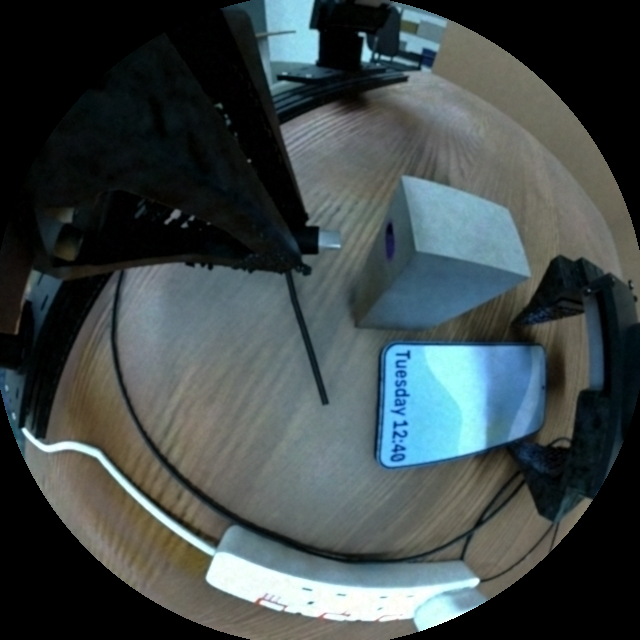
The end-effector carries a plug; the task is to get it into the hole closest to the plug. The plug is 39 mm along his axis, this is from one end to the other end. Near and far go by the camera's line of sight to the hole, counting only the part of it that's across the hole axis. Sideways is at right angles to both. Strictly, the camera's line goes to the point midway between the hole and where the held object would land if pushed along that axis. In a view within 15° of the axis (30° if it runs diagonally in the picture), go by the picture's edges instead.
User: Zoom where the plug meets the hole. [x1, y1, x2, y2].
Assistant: [260, 180, 440, 360]
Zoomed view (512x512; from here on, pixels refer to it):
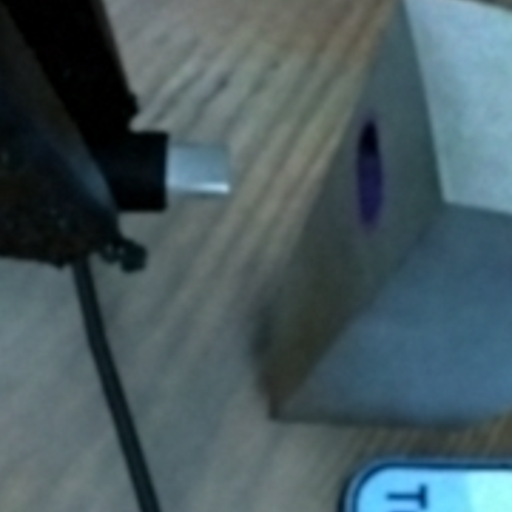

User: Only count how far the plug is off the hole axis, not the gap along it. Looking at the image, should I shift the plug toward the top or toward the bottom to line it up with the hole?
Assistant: Shift it toward the top of the image.

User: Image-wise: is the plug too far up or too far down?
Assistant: Too far down

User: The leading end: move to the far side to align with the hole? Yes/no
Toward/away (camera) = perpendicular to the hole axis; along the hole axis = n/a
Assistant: no

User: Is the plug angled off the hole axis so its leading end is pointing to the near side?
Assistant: yes

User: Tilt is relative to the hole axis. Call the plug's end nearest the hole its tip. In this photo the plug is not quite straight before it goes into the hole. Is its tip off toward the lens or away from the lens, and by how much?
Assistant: Toward the lens, 4°

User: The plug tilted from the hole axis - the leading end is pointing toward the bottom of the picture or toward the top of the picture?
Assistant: up

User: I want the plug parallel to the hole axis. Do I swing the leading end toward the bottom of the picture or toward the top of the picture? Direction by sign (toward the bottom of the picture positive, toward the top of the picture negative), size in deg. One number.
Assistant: 3

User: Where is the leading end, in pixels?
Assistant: (229, 171)

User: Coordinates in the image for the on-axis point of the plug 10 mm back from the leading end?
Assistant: (151, 170)

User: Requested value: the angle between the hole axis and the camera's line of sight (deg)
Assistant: 73

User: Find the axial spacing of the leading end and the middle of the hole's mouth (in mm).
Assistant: 15

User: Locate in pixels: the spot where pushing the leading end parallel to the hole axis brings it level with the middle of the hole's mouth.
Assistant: (346, 183)

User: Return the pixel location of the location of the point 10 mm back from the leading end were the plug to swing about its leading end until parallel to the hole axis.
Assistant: (150, 166)
